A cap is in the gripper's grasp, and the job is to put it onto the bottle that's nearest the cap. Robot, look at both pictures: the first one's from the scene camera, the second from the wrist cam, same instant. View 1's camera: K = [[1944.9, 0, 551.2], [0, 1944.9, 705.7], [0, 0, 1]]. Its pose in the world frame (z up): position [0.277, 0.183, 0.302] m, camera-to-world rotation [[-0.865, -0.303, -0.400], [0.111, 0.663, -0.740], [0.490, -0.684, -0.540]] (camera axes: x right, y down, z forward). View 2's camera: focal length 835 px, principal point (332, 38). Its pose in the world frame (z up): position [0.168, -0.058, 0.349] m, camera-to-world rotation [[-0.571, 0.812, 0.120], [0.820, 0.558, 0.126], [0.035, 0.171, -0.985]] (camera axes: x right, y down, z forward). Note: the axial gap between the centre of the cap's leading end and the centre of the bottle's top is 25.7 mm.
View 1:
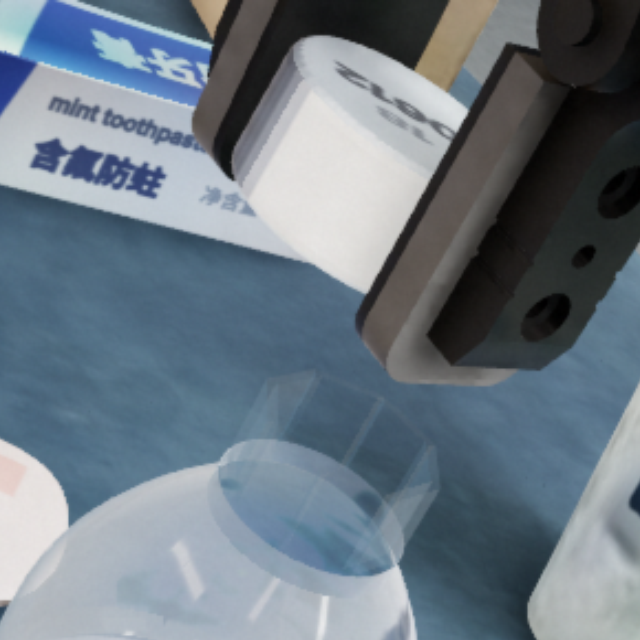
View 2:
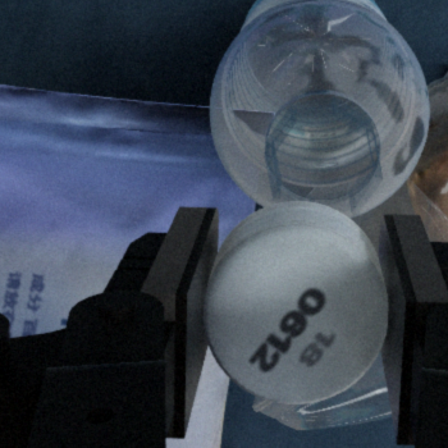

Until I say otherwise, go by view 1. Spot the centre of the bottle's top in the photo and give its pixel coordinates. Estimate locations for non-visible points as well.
(354, 433)

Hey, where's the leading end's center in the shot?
(346, 232)

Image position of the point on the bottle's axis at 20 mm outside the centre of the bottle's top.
(427, 305)

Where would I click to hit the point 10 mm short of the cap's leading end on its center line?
(390, 159)

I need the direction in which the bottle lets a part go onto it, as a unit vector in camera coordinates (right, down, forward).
[-0.49, 0.68, 0.54]

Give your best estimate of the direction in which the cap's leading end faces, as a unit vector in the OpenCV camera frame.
[-0.54, 0.69, 0.47]

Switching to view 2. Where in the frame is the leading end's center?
(297, 281)

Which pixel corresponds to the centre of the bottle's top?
(324, 168)

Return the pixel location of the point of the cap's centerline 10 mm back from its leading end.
(296, 303)

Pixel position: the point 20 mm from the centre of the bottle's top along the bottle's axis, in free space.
(326, 203)

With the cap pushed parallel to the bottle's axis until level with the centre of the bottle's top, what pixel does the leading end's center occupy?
(297, 225)

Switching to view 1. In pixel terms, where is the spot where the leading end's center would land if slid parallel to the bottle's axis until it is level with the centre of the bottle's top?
(254, 405)

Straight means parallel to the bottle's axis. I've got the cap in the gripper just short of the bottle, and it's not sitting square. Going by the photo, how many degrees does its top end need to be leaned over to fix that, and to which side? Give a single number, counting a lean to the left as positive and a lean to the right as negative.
3.1°

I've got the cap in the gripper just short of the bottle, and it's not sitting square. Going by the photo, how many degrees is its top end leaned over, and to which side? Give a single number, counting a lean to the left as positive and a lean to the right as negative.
-3.1°

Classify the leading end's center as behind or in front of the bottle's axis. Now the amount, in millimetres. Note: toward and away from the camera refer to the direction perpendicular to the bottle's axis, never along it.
6.3 mm in front

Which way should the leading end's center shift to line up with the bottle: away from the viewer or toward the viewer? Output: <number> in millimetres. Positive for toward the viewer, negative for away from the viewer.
-6.3

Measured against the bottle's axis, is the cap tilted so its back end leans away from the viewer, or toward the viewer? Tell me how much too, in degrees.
4.0° away

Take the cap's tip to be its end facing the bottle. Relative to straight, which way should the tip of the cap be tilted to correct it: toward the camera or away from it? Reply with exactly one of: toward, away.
away
